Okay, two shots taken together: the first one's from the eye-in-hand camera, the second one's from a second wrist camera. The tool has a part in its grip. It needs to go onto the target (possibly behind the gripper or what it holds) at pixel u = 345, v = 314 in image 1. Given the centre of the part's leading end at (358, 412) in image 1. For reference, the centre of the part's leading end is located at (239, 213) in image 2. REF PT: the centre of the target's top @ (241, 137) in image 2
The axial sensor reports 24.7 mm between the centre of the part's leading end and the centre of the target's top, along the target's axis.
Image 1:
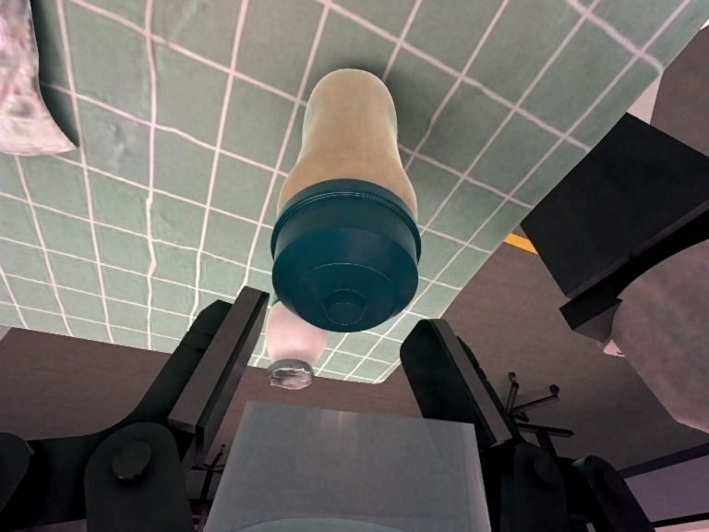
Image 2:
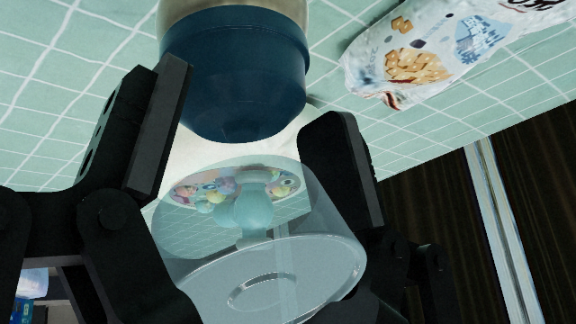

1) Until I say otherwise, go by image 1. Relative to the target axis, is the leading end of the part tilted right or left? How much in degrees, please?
right, 6 deg

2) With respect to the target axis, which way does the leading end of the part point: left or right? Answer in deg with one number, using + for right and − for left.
6

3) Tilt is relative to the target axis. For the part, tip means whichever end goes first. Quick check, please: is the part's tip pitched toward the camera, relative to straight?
Yes

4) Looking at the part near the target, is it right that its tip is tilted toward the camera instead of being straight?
Yes

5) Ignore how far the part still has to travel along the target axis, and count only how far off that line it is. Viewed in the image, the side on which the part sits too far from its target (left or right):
Right

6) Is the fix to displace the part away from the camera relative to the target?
No
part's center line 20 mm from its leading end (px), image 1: (349, 525)
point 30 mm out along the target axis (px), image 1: (342, 433)
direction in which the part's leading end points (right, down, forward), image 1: [0.09, -0.90, 0.42]
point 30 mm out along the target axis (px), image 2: (249, 233)
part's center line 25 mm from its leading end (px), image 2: (263, 293)
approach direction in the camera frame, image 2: [-0.11, -0.93, 0.36]
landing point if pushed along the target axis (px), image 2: (233, 133)
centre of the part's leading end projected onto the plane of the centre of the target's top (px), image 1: (356, 320)

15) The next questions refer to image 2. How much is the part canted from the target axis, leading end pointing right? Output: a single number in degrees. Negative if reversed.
-11

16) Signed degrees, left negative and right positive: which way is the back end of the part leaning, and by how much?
+11°
